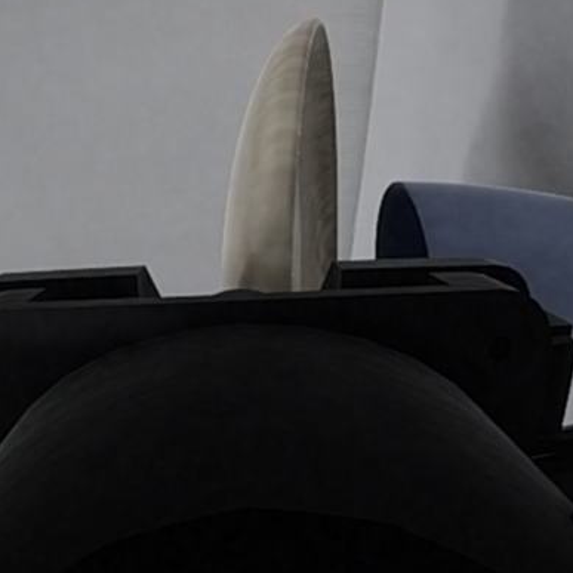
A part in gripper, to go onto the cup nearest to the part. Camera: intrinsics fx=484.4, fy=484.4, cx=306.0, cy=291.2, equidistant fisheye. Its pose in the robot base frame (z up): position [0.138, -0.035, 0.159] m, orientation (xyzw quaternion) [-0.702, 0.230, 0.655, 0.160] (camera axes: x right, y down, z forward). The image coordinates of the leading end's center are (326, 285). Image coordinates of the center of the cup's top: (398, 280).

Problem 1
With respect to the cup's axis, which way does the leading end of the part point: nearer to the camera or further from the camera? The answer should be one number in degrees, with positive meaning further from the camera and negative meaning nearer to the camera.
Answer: -11

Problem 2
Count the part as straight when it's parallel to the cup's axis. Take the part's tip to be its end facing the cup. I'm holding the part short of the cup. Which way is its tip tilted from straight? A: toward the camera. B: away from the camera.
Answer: A

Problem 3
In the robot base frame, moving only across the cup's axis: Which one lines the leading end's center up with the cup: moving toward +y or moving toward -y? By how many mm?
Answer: 0.1 mm +y

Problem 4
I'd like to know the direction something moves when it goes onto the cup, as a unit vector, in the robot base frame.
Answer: [0.00, 0.00, -1.00]

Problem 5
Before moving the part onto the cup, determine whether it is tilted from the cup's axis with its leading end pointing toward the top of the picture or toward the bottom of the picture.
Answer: Down

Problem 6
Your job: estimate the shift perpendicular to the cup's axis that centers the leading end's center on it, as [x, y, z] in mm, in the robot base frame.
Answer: [-0.2, 0.1, 0.0]

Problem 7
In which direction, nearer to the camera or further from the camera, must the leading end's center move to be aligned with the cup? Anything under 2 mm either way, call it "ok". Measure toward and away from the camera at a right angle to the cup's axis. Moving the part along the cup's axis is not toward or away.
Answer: ok

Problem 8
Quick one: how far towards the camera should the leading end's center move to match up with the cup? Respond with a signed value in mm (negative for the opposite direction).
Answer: -0.2
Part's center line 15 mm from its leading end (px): (287, 285)
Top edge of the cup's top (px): (390, 182)
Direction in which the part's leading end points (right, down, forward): [0.99, 0.03, -0.10]
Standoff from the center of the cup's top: 28.8 mm
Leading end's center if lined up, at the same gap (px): (326, 286)
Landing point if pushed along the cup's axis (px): (398, 280)
